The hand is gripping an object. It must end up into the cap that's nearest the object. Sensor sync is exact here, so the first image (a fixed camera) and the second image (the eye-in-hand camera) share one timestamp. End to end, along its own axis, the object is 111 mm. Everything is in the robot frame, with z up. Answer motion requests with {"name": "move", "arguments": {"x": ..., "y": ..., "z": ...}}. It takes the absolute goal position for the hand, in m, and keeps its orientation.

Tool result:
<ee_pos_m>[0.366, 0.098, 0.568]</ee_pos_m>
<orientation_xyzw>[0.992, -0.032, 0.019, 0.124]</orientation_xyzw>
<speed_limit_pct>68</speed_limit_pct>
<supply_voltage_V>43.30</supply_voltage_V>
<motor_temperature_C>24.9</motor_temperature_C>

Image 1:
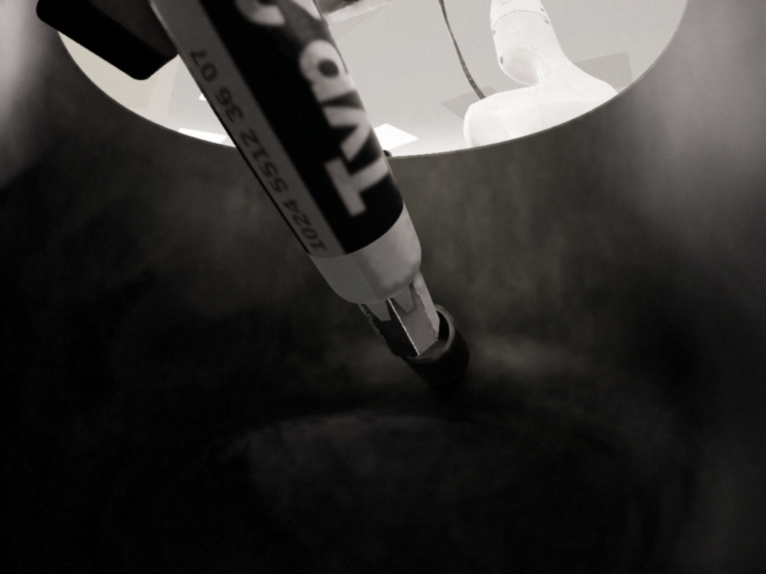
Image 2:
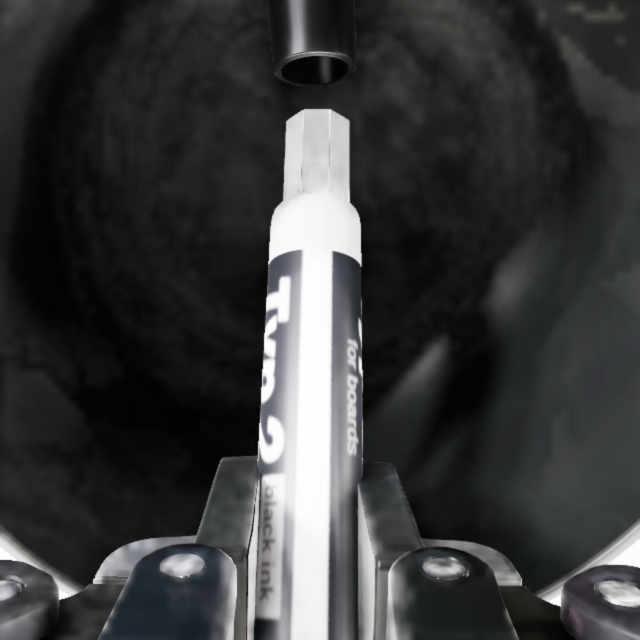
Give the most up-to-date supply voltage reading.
43.30 V
